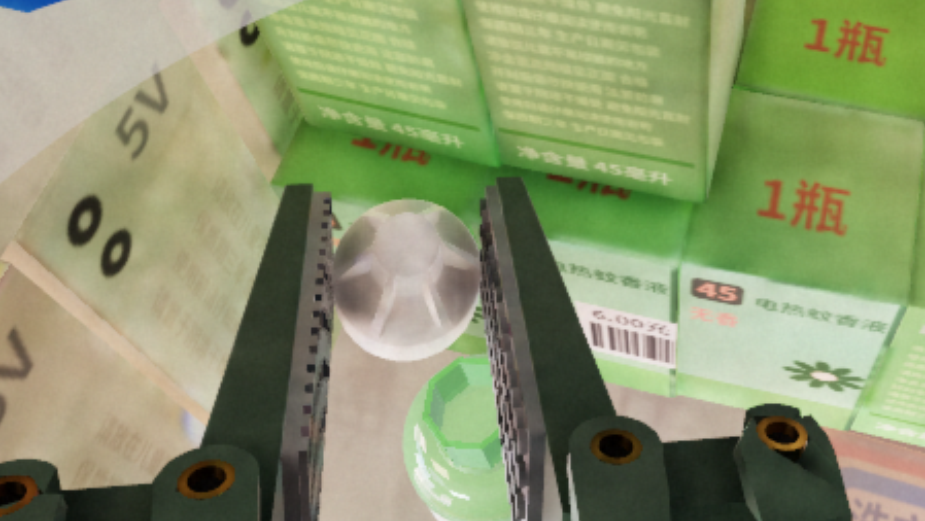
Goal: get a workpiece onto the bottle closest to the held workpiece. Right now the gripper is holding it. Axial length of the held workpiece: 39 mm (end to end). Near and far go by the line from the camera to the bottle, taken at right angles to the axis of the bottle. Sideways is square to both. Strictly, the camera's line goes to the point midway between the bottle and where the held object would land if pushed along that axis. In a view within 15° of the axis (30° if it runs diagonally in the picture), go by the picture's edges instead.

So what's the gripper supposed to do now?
Swing the workpiece's tail end 4 deg to the left and 16 deg further from the camera, pivoting on its bottom. Move the workpiece 1 mm to the right and 8 mm nearer to the camera. Then push it straight on.
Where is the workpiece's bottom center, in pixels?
(407, 287)
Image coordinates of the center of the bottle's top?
(470, 402)
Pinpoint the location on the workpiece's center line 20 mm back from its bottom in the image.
(407, 266)
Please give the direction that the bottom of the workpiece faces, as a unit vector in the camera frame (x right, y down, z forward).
[-0.16, 0.37, 0.92]
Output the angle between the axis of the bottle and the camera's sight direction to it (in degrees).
19
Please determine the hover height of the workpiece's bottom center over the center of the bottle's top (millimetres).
50
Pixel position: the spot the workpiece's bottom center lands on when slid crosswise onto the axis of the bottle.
(431, 319)
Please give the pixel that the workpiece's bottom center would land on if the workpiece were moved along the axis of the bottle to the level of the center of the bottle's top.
(449, 374)
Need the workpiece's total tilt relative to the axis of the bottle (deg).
17
